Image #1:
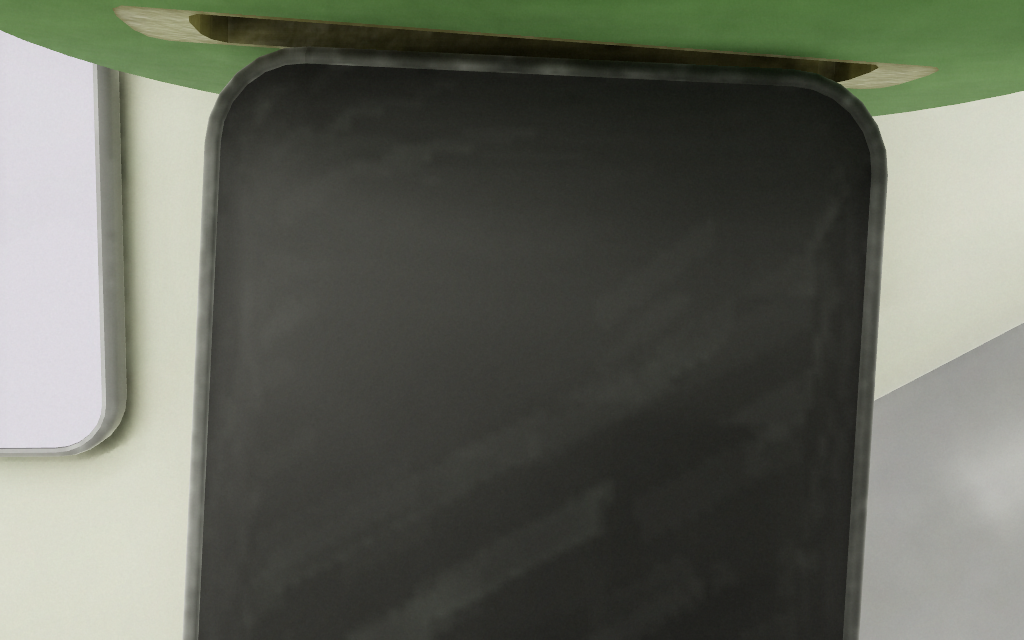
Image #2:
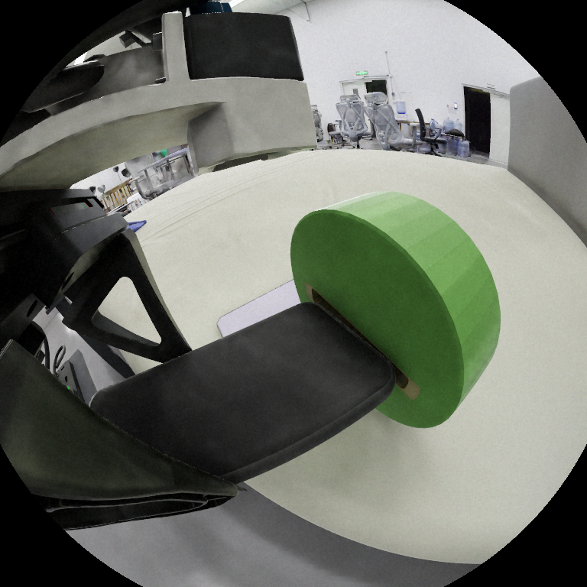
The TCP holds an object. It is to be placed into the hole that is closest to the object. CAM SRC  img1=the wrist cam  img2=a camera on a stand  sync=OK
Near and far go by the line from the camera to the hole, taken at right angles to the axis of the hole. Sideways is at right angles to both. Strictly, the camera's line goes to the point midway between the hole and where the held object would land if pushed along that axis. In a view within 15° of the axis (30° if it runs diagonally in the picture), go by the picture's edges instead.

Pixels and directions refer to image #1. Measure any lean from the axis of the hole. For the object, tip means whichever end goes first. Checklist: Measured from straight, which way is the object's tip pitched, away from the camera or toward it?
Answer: The tip is pitched 4.3° away from the camera.

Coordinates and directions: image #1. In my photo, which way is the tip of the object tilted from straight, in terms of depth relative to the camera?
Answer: Away from the camera

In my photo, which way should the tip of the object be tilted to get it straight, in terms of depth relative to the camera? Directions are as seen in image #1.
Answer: Toward the camera
